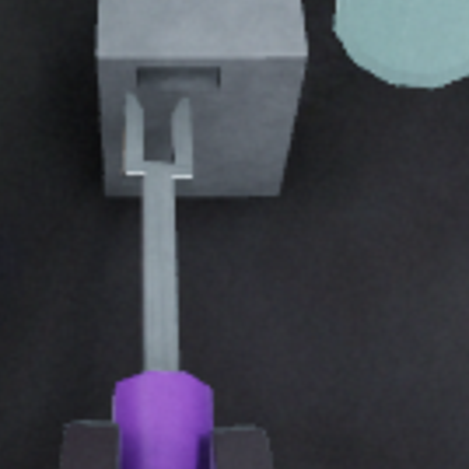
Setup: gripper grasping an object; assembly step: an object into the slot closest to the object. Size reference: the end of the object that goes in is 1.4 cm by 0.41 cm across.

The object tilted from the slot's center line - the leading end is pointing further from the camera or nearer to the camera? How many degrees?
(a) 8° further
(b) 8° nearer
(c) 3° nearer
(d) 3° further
a
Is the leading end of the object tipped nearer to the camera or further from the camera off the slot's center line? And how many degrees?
Further, 8°
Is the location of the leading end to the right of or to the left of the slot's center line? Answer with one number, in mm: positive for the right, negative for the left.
-5
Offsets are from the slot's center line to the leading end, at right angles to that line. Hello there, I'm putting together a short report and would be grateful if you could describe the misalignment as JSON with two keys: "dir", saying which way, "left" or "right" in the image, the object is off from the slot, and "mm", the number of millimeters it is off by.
{"dir": "left", "mm": 5}
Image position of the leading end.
x=156, y=101
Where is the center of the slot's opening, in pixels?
x=178, y=78
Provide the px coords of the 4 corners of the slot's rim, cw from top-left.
x=135, y=67, x=221, y=67, x=219, y=89, x=136, y=89
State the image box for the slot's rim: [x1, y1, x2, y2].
[135, 67, 221, 89]
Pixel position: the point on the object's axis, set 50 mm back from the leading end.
x=159, y=299
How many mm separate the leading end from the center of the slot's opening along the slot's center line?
5 mm
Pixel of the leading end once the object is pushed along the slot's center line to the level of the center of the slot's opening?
x=156, y=83
